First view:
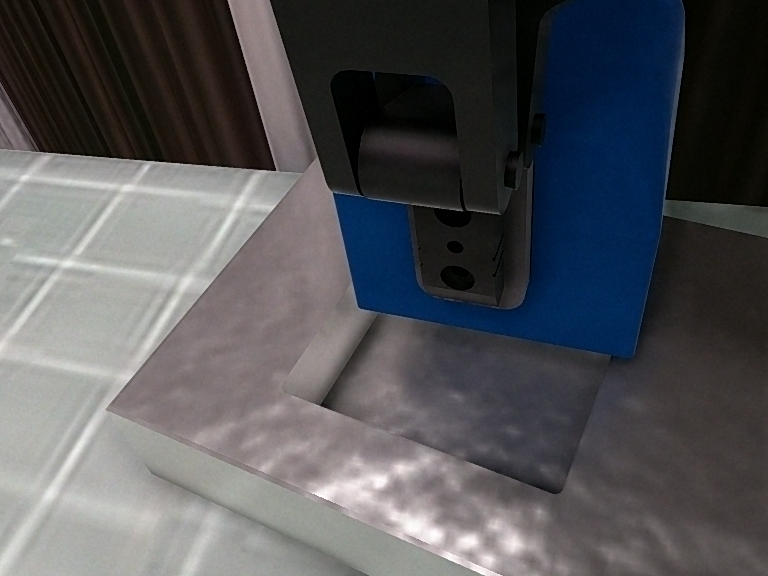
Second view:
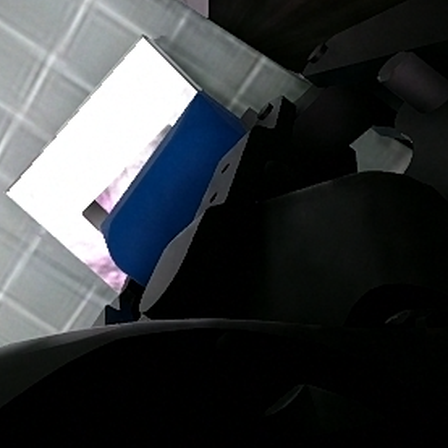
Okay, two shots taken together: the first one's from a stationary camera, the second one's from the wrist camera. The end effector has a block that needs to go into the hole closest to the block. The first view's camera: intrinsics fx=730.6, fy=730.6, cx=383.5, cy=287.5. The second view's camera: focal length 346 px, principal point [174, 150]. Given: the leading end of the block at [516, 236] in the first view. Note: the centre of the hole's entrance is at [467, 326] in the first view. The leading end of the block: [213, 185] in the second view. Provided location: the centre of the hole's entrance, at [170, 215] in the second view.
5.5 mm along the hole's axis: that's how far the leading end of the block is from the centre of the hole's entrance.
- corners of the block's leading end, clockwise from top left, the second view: [199, 88], [312, 172], [225, 272], [120, 196]
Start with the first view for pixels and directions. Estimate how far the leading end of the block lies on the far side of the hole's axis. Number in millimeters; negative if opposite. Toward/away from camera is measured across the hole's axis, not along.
24.5
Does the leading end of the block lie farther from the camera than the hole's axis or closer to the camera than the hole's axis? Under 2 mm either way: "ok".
farther
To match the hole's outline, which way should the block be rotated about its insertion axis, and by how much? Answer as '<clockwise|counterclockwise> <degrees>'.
clockwise 7.8
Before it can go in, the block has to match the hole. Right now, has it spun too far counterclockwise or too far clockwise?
counterclockwise
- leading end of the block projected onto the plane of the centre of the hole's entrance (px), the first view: [516, 251]
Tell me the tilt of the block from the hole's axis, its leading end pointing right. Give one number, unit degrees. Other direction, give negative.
0.1
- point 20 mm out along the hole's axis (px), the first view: [464, 267]
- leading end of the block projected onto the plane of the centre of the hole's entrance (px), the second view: [213, 181]
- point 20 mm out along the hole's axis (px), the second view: [166, 233]
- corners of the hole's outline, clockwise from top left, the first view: [402, 207], [643, 266], [560, 496], [278, 390]
